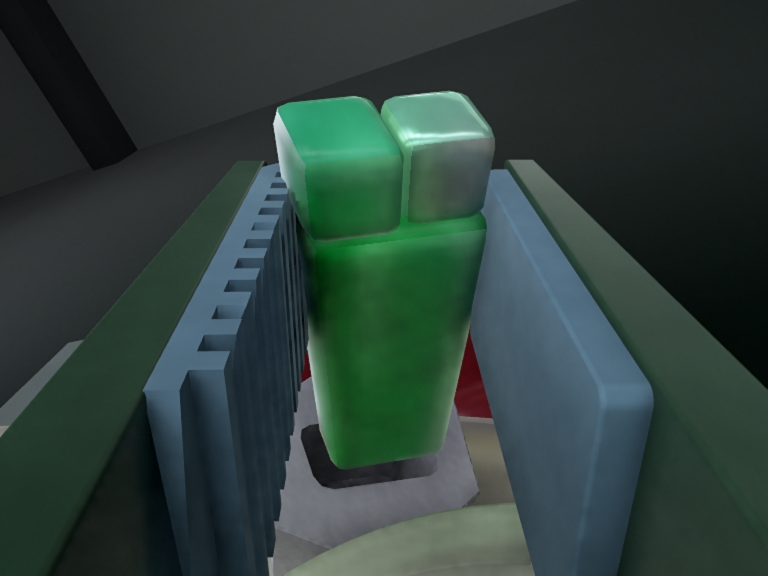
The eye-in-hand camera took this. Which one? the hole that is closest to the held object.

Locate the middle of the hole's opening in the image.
x=369, y=450
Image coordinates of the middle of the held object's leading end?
x=380, y=441
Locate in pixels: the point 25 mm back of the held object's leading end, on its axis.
x=385, y=379
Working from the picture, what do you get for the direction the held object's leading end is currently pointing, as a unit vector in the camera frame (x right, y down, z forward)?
[-0.03, 0.59, 0.81]
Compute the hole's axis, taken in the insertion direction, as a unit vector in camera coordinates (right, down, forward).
[-0.13, 0.58, 0.80]
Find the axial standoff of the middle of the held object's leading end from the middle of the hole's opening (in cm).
0.32
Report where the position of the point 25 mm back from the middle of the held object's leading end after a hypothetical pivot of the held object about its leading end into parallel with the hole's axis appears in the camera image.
x=400, y=380
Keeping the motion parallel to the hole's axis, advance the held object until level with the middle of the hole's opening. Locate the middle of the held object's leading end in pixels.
x=378, y=447
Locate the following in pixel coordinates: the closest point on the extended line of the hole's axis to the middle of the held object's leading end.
x=371, y=443
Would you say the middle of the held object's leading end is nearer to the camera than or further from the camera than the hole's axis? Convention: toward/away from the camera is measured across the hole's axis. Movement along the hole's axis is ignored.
further
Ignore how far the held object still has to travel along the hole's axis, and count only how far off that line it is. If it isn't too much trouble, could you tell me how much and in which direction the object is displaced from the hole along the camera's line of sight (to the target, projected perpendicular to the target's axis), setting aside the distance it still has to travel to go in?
1.0 mm away from the camera
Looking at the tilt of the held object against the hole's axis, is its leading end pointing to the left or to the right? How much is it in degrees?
6° right
